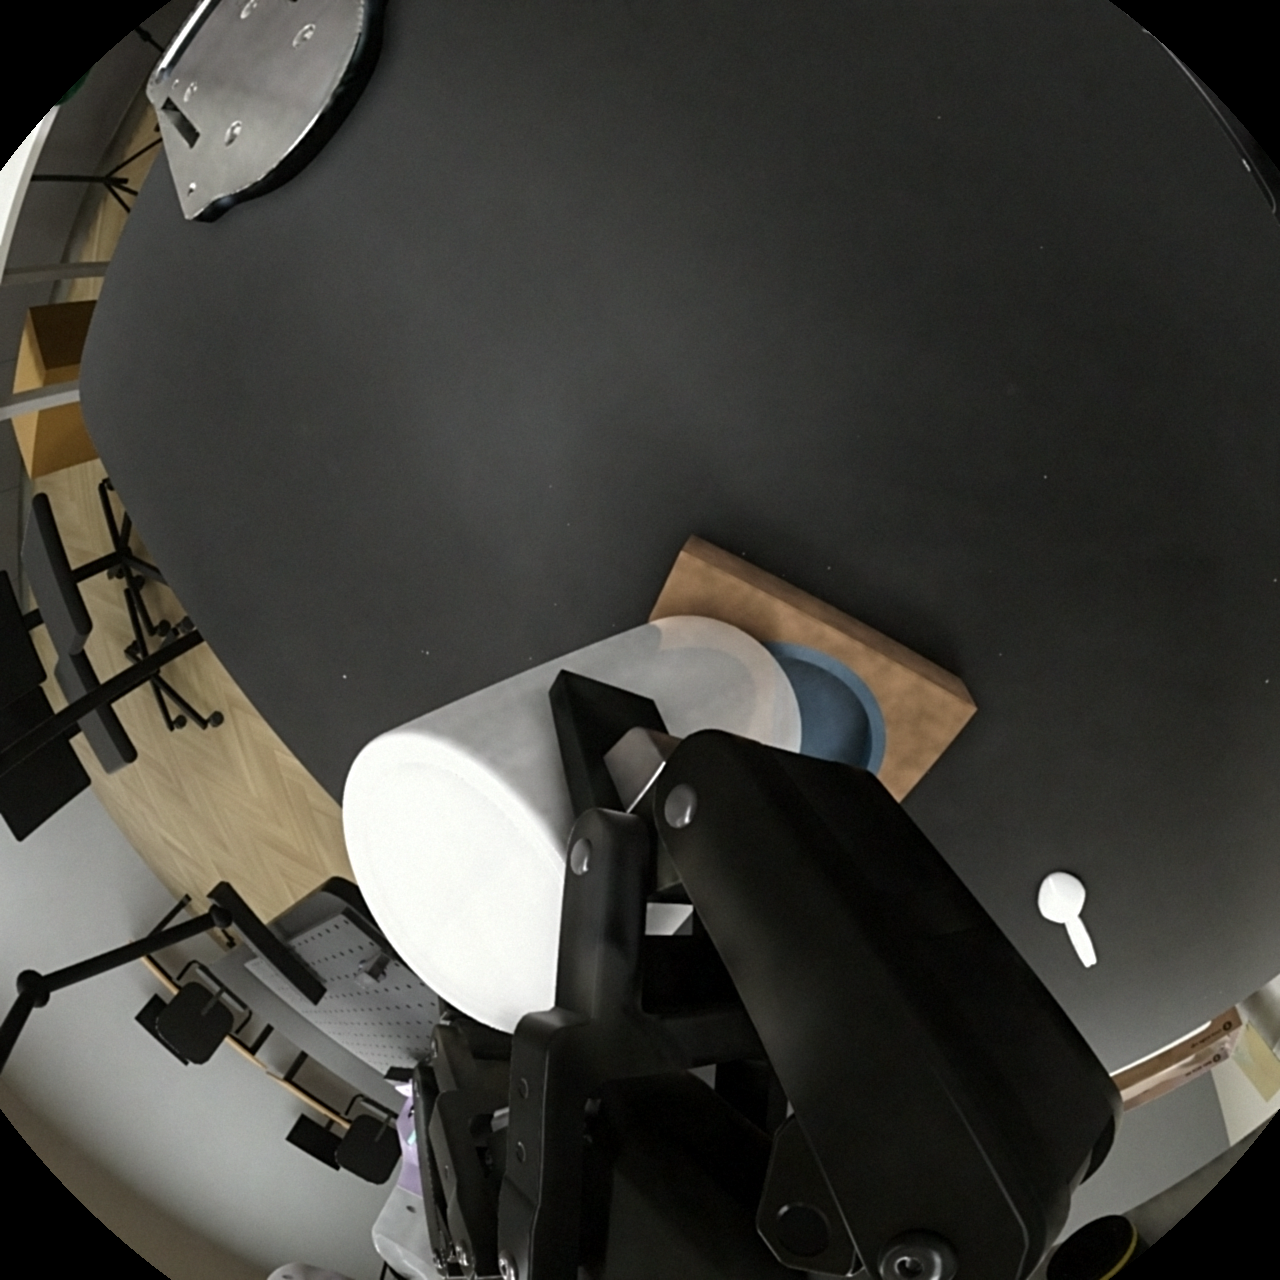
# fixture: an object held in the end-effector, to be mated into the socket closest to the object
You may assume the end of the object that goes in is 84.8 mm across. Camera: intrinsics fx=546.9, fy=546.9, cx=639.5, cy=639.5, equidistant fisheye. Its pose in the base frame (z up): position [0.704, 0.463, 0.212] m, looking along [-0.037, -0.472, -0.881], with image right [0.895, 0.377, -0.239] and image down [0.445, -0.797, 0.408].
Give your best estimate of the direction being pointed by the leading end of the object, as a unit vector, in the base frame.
[0.30, -0.15, -0.94]
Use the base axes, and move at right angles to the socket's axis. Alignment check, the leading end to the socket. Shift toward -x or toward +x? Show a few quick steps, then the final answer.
Move to the right ≈ 31.8 mm, along [0.94, 0.34, 0.00]
Move away from the viewer ≈ 15.2 mm, along [0.34, -0.94, 0.00]
x: 31.8 × 0.94 + 15.2 × 0.34 = 35.1 mm
Final answer: +x
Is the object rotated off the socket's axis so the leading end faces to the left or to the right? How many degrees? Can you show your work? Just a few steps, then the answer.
Leading end at (691,726)
50 mm back along its center line: (631,772)
If it were straight, that would be at (664,814)
The difference has a component of 37.8 px to the left
At about 3.28 px/mm, that's 37.8 / 3.28 = 11.5 mm
Its rear end leans asin(11.5 / 50) = 13° that way, so its leading end points to the right
Final answer: Right, 13°
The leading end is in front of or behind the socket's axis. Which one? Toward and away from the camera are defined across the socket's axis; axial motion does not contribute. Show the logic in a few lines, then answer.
Leading end at (691,726), socket at (768,750)
Gap along the axis ≈ 14.8 mm
Pushed straight in, it lands at (697,706)
Its miss has a component of 31.1 px toward the viewer
Scale that way ≈ 2.04 px/mm
Offset = 31.1 / 2.04 = 15.2 mm
Final answer: In front
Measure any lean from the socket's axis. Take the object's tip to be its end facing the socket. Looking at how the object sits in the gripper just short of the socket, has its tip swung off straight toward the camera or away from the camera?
Its tip has swung 14° away from the camera.
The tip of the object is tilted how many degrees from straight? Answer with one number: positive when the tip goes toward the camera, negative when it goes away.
-14°
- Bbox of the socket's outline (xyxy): [666, 655, 871, 825]
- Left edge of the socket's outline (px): (665,732)
